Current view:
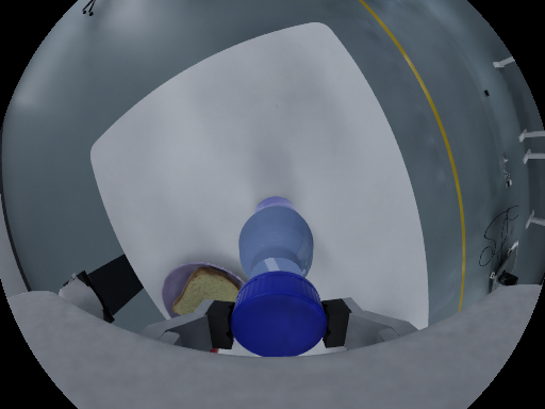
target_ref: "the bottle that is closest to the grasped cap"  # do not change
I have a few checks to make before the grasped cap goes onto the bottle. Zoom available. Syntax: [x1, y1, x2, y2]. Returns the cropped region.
[210, 190, 380, 360]
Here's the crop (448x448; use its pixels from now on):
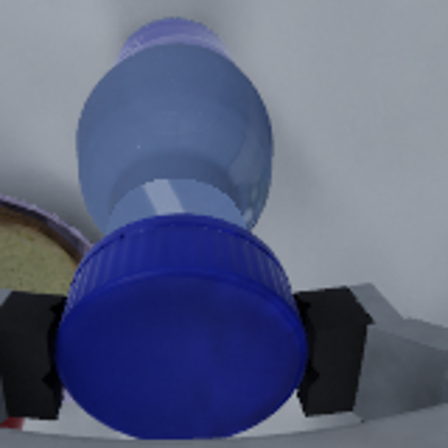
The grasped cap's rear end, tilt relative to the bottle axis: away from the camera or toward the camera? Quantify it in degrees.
toward, 2 degrees
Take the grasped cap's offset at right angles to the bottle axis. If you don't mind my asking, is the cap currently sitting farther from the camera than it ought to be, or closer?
closer
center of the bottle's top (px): [178, 241]
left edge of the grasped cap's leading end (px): [70, 308]
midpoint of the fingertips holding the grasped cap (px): [179, 326]
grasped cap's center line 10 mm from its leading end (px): [180, 341]
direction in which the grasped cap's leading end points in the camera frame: [0.02, -0.09, 1.00]
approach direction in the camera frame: [0.00, -0.13, 0.99]
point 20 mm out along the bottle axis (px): [179, 287]
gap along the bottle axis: 32 mm
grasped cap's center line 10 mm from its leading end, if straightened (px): [181, 343]
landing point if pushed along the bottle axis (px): [177, 227]
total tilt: 2 degrees
